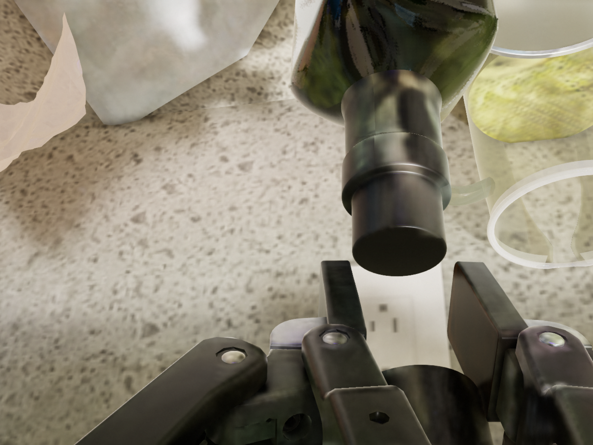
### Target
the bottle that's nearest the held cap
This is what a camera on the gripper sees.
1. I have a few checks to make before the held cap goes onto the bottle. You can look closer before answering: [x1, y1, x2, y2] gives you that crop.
[200, 135, 510, 445]
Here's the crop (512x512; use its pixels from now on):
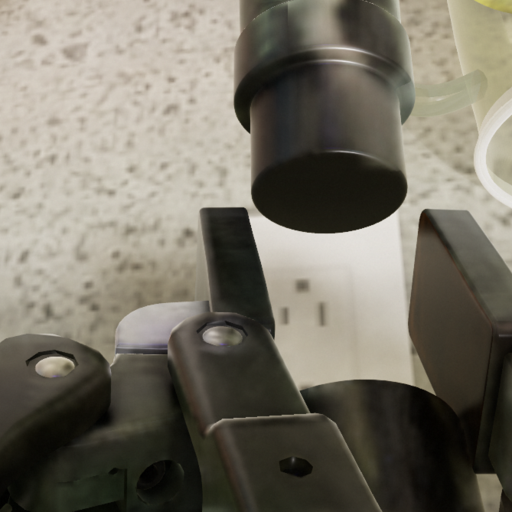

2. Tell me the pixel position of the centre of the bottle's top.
(328, 196)

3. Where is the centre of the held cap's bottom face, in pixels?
(350, 439)

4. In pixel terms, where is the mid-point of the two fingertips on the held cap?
(327, 264)

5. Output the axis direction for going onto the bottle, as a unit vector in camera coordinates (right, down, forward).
[0.04, -0.82, 0.57]

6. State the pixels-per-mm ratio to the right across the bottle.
6.4

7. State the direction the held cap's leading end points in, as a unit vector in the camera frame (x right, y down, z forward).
[-0.01, -0.69, 0.72]

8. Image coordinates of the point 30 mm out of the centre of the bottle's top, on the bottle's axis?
(338, 372)

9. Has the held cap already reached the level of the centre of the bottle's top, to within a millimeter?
No

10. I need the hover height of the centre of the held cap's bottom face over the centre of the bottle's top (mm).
41

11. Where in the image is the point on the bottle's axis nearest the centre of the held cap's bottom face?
(342, 449)

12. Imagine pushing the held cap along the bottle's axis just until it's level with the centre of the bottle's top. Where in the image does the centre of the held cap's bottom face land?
(335, 182)

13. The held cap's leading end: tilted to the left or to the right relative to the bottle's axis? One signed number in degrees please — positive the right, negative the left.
-4

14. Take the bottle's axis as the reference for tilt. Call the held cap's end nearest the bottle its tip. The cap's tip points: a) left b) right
a

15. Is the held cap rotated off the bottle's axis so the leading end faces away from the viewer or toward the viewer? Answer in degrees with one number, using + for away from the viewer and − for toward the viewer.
11

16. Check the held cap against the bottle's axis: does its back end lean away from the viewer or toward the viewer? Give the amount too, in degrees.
11 degrees toward

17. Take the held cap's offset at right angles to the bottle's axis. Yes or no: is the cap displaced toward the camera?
Yes

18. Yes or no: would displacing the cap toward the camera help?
No

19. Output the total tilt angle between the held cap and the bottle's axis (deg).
11
